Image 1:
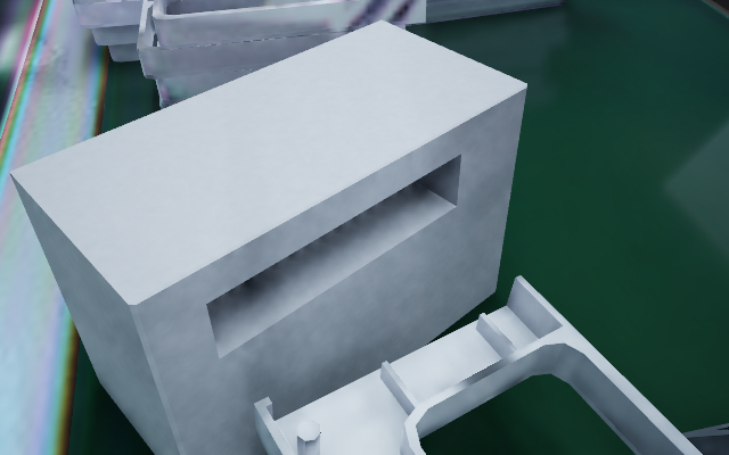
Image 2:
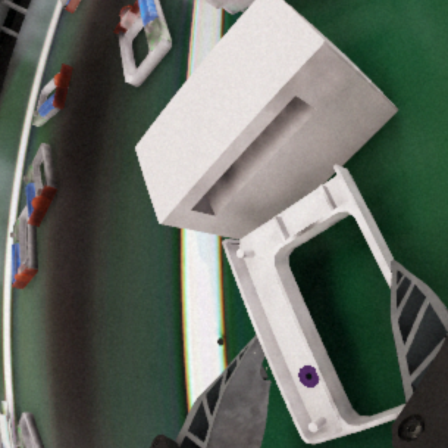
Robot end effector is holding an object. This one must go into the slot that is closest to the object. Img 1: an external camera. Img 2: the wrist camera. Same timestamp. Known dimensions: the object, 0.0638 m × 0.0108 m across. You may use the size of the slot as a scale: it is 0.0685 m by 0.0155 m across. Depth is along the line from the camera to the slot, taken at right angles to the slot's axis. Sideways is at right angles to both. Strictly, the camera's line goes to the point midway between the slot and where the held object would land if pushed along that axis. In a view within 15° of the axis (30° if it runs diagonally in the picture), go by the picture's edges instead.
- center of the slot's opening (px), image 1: (350, 247)
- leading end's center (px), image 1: (397, 349)
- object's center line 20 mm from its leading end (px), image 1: (457, 425)
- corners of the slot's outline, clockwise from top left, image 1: (206, 304), (461, 153), (456, 206), (219, 359)
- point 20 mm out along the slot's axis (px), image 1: (418, 297)
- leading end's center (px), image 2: (281, 207)
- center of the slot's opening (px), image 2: (251, 161)
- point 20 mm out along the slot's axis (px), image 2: (271, 196)
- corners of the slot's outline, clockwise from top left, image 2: (295, 95), (317, 109), (215, 216), (190, 210)
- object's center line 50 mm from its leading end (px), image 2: (330, 317)
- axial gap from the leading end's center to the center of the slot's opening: 19.2 mm
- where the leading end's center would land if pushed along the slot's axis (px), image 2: (263, 175)
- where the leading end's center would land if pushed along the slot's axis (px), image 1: (336, 299)
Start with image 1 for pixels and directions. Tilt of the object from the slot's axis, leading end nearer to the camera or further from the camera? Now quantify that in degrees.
further, 1°
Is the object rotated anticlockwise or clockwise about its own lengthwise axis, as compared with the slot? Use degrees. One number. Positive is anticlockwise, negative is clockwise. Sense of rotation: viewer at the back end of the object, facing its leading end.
-1
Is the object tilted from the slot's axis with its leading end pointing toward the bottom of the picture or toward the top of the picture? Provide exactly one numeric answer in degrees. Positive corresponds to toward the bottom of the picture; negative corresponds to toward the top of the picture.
-12
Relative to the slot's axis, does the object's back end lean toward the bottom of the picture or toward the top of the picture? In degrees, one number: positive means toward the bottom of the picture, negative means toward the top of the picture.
12
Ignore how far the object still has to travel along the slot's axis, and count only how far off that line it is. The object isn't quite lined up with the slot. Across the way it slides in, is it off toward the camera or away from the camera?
away
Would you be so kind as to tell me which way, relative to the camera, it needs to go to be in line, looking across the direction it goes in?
Toward the camera
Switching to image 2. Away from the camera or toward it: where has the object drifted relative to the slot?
Away from it
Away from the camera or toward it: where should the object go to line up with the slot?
Toward it
